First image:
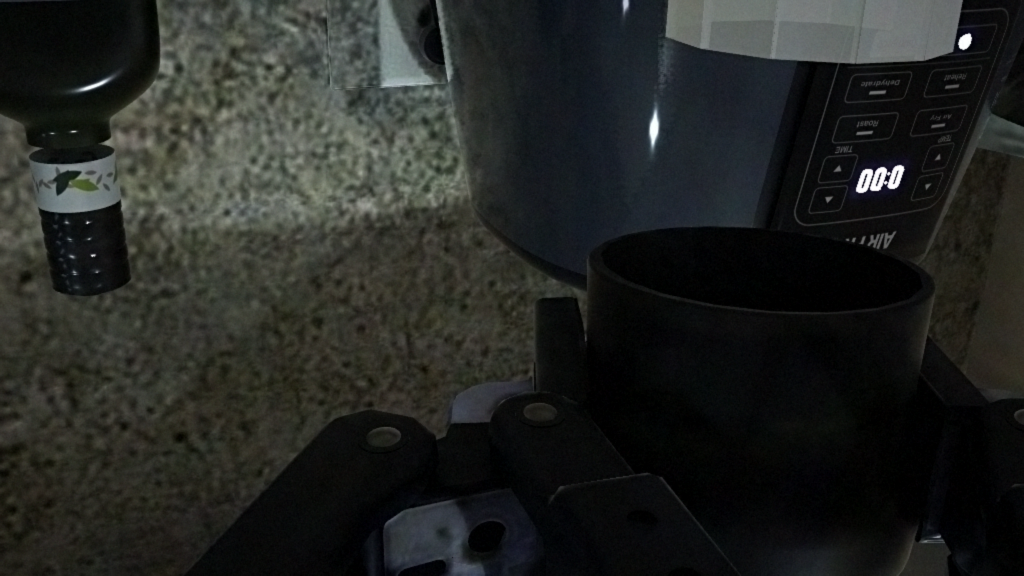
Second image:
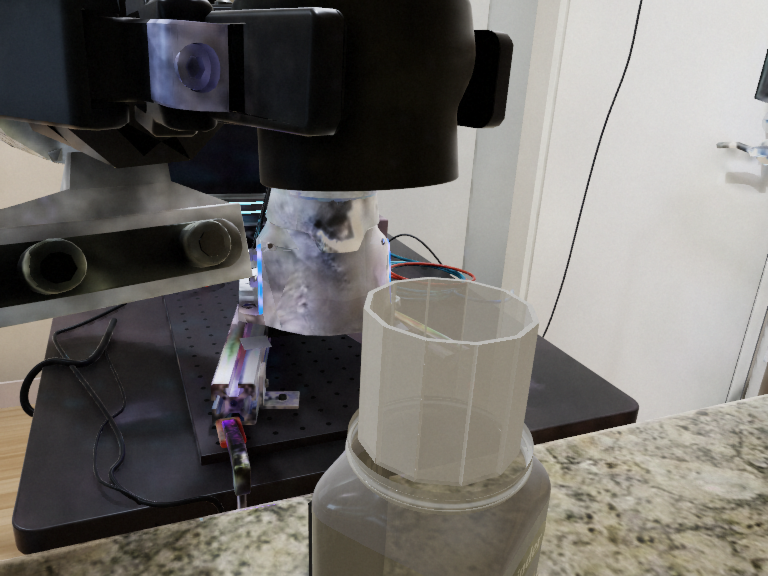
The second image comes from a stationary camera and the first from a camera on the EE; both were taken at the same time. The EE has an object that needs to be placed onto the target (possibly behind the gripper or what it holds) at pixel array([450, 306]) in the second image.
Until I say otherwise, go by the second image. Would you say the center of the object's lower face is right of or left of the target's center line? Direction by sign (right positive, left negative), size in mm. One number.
-23.5

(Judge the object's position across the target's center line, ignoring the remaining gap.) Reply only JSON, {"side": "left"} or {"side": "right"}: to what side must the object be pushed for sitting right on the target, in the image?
{"side": "right"}

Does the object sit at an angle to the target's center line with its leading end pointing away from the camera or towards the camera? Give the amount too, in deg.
4° towards

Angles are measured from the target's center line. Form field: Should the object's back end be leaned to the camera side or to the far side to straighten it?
The back end should be leaned 4° to the camera side.

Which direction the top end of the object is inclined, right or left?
It is inclined to the left.

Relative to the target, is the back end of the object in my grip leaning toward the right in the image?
No

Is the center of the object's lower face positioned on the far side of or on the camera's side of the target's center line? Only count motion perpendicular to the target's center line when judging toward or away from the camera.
Far side

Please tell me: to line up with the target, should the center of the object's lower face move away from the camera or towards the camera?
Towards
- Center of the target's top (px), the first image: [802, 38]
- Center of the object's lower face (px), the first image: [756, 262]
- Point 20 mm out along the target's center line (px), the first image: [785, 167]
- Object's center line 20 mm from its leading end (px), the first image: [744, 395]
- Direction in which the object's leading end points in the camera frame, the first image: [0.02, -0.96, -0.29]
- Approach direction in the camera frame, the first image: [0.02, -0.92, -0.39]
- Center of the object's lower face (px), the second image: [360, 179]
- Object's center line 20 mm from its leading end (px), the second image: [357, 92]
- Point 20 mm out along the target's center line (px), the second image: [458, 225]
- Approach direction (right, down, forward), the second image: [-0.05, 0.94, 0.35]
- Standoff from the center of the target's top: 27.0 mm
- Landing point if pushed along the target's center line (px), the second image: [355, 286]
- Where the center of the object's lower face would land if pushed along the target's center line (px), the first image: [781, 65]

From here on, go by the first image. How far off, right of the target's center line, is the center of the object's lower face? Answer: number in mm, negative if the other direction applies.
-2.4

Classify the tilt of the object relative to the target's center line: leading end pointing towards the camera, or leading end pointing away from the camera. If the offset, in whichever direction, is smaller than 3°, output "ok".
Away
